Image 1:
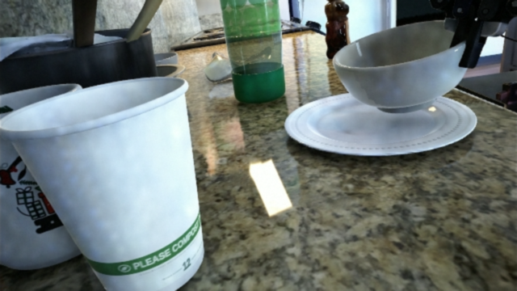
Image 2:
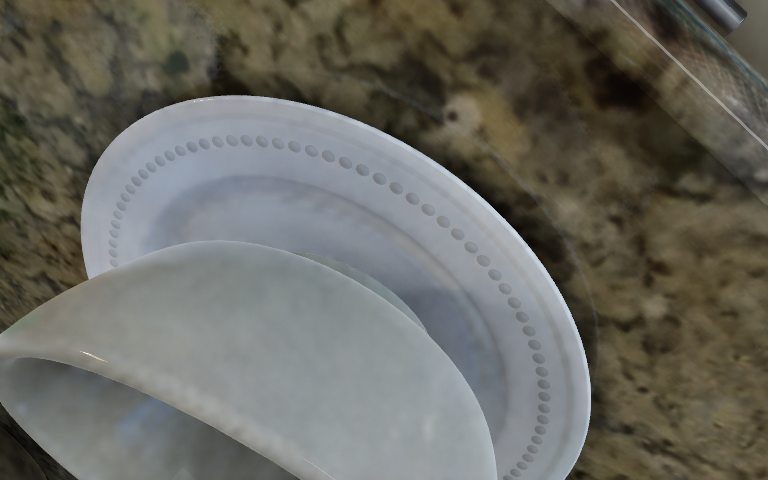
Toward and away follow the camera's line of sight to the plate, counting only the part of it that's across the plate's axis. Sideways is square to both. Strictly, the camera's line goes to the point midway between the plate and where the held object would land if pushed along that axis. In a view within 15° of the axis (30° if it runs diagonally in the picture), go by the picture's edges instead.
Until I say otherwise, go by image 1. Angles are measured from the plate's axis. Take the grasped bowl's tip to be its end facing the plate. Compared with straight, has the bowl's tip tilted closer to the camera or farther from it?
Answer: Farther from the camera.
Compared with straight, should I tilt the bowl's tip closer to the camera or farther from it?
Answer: Closer to the camera.
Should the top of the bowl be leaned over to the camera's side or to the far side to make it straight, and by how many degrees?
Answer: To the far side, 7 degrees.
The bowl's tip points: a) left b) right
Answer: b
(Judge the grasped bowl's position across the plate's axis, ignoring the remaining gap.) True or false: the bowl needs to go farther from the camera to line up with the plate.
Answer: False
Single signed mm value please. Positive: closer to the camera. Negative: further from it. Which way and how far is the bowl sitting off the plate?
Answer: -16.5
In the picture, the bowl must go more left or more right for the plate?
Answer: More left
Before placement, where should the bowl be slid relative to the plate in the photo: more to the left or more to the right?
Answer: It should be slid more to the left.
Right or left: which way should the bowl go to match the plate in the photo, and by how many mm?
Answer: Left, 28.5 mm
